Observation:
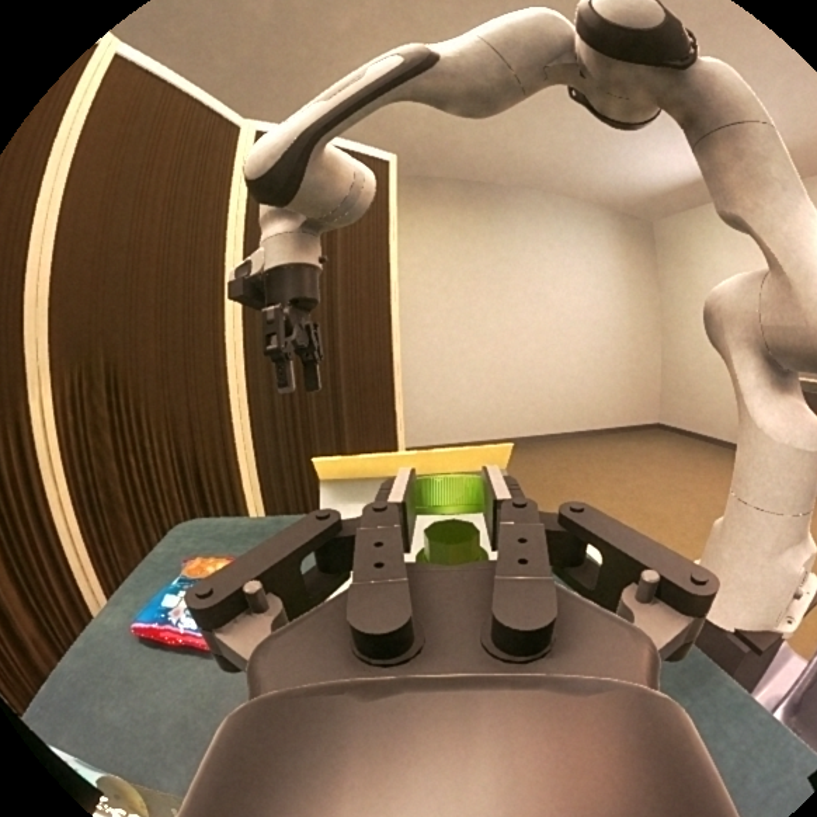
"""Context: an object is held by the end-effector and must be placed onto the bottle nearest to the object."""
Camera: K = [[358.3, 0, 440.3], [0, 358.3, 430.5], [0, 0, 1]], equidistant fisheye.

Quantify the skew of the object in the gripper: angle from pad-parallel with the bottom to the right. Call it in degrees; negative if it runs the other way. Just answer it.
0
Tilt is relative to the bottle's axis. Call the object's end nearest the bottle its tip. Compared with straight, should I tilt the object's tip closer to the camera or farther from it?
Farther from the camera.
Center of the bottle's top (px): [451, 530]
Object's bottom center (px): [450, 514]
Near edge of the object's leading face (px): [449, 514]
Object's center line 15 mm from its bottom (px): [448, 480]
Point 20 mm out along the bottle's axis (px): [450, 488]
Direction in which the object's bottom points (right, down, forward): [0.03, 0.97, -0.24]
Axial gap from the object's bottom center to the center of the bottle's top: 8 mm
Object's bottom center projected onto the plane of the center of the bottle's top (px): [450, 530]
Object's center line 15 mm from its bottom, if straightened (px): [449, 481]
